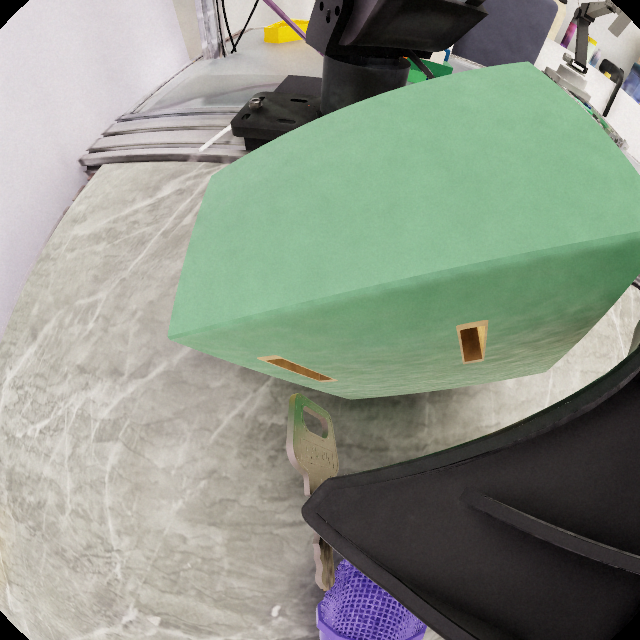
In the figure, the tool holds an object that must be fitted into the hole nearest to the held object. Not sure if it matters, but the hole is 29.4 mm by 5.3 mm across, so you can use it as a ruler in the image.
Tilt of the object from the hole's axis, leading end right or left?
left
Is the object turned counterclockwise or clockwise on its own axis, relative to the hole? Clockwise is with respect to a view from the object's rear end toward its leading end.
clockwise
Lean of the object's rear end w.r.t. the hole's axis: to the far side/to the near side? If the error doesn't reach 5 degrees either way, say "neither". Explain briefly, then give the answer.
If it were straight, the object would be seen about 83° from end-on
It's seen about 67° from end-on
Its rear end leans 83 - 67 = 16° to the near side, so its leading end points to the far side
=> near side
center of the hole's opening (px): (303, 371)
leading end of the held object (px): (312, 403)
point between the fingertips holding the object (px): (347, 471)
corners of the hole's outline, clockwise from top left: (264, 360), (281, 358), (333, 379), (319, 380)
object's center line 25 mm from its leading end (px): (318, 491)
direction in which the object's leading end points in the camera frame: [-0.07, -0.77, 0.63]
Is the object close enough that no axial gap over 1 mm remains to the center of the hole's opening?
no
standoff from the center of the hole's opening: 9.5 mm
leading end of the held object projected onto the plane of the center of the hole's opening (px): (312, 371)
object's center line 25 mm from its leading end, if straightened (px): (311, 490)
